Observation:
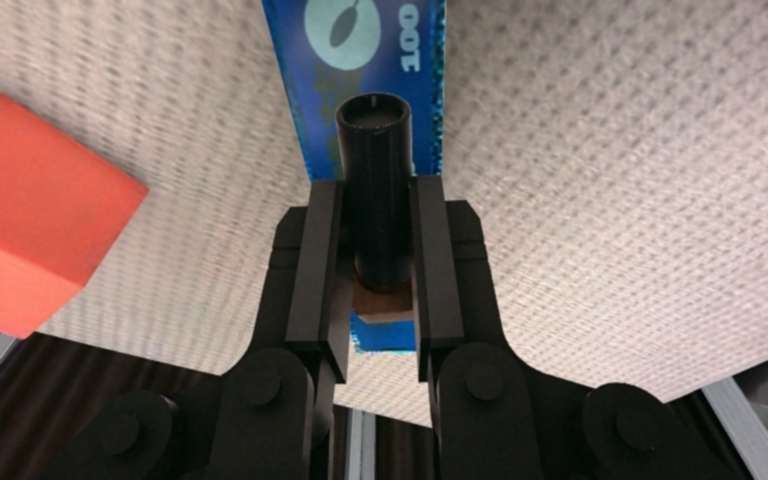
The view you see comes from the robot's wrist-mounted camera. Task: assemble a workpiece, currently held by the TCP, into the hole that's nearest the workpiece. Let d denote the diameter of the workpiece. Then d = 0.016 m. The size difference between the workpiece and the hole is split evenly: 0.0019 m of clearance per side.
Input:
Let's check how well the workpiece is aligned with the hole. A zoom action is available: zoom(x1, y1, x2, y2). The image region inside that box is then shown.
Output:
zoom(210, 60, 600, 450)
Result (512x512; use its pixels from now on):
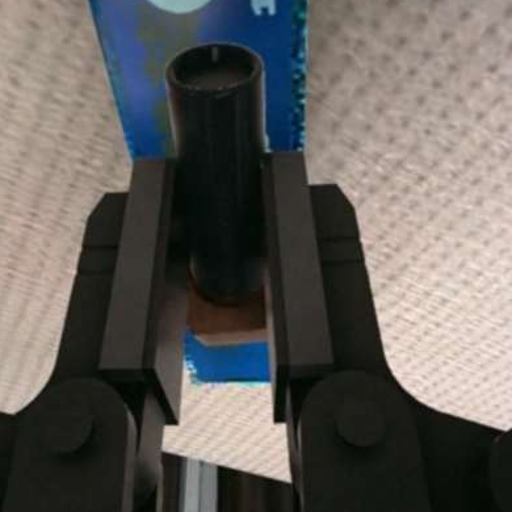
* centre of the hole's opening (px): x=230, y=261
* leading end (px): x=230, y=265
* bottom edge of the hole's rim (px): x=230, y=308
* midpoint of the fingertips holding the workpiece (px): x=222, y=222
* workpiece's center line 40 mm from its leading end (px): x=215, y=91
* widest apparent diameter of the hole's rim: 93 px
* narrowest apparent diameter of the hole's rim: 91 px
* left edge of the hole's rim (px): x=183, y=262
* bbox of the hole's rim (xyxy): [183, 217, 277, 308]
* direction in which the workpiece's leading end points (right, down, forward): [0.06, 0.67, 0.74]
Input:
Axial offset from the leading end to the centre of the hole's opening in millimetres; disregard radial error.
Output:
Hard to tell from nearly end-on: roughly 1 to 13 mm. A look from the side would help.
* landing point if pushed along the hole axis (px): x=231, y=271
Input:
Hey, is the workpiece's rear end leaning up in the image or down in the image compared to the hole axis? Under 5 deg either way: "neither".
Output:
up
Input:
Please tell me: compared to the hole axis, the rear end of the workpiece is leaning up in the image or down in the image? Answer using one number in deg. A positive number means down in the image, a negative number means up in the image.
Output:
-27
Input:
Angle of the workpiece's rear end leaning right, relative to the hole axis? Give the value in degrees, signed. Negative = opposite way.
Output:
-1
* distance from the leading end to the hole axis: 2.1 mm
